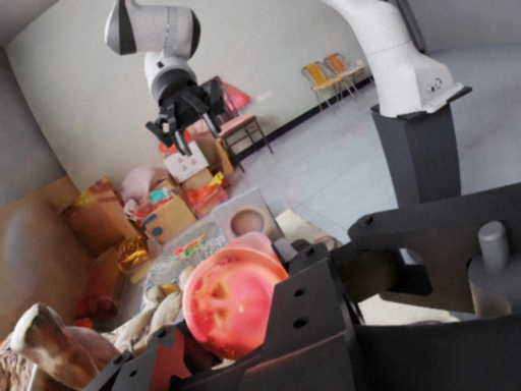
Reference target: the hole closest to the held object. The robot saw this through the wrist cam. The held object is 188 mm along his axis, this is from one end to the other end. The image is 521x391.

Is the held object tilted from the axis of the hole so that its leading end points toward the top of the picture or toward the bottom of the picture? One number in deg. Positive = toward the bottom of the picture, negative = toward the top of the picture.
11
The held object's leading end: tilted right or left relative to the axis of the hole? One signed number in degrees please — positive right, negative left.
4
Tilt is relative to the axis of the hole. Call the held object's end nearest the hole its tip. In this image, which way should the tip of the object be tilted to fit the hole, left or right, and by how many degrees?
Left, 4 degrees
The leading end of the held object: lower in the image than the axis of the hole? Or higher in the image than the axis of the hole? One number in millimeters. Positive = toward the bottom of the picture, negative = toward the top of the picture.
22.1
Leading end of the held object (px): (254, 249)
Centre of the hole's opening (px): (248, 226)
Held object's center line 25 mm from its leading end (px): (253, 251)
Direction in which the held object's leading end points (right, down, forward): [0.00, 0.12, 0.99]
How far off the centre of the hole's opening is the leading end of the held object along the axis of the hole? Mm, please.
Can't tell exactly from nearly end-on: roughly 0 to 13 mm. A side view would help.
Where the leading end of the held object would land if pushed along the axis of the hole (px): (253, 246)
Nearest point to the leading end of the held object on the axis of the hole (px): (248, 228)
